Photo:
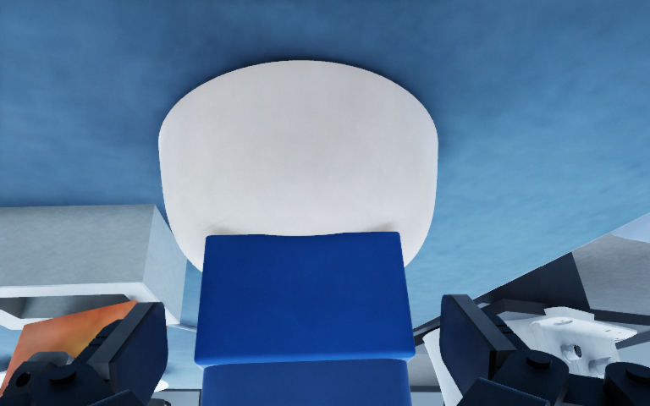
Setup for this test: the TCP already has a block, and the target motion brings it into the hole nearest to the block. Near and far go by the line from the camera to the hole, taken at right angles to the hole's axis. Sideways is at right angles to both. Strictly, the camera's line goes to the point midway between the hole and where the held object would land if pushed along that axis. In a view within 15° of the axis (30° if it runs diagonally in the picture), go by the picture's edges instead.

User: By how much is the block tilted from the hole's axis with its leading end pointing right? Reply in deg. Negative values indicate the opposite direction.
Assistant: 3

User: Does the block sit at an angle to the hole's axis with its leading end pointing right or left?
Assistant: Right

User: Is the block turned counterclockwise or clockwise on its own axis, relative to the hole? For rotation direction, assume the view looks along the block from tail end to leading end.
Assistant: Counterclockwise

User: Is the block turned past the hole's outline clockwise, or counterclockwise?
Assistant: counterclockwise

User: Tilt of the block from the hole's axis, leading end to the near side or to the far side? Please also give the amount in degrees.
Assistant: Far side, 12°

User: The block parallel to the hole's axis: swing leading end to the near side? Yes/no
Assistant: Yes

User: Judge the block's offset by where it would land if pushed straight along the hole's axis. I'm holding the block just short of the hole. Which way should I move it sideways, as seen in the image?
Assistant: Left.

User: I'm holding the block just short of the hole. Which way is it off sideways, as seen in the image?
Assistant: Right.

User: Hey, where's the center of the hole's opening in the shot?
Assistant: (68, 307)

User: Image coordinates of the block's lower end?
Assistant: (98, 326)

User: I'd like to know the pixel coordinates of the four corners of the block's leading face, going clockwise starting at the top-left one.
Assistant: (23, 324), (136, 299), (168, 327), (63, 349)

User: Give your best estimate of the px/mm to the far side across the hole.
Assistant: 0.6

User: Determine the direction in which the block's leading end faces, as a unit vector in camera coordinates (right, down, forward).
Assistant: [-0.09, -0.74, 0.66]

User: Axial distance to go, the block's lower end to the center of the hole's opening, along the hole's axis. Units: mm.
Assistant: 8.1 mm

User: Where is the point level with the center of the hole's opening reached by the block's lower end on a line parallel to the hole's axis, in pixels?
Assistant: (101, 310)
